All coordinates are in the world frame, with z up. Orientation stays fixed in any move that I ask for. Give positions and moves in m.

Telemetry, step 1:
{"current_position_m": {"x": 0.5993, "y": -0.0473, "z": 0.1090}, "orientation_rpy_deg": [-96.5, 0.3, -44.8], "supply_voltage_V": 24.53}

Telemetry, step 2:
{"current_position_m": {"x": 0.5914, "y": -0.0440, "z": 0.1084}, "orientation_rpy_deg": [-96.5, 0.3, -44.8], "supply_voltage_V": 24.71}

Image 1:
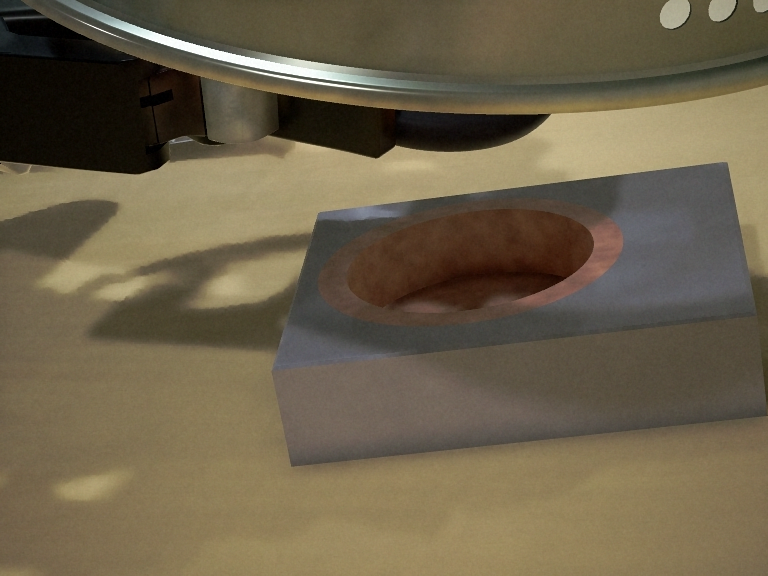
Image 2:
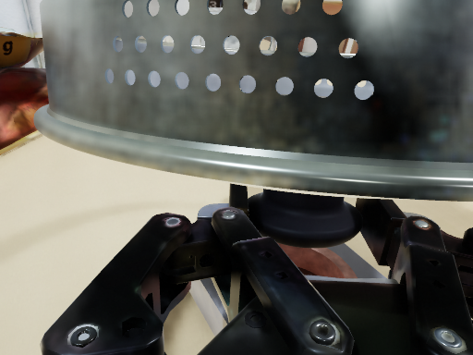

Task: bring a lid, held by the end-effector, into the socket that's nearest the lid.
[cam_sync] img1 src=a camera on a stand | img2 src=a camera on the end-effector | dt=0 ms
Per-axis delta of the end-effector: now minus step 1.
{"x": -0.0079, "y": 0.0033, "z": -0.0006}
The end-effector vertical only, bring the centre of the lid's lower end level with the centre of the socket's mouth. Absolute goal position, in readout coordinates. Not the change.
{"x": 0.5914, "y": -0.0440, "z": 0.0718}
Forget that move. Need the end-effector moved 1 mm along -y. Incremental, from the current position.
{"x": 0.0000, "y": -0.0010, "z": 0.0000}
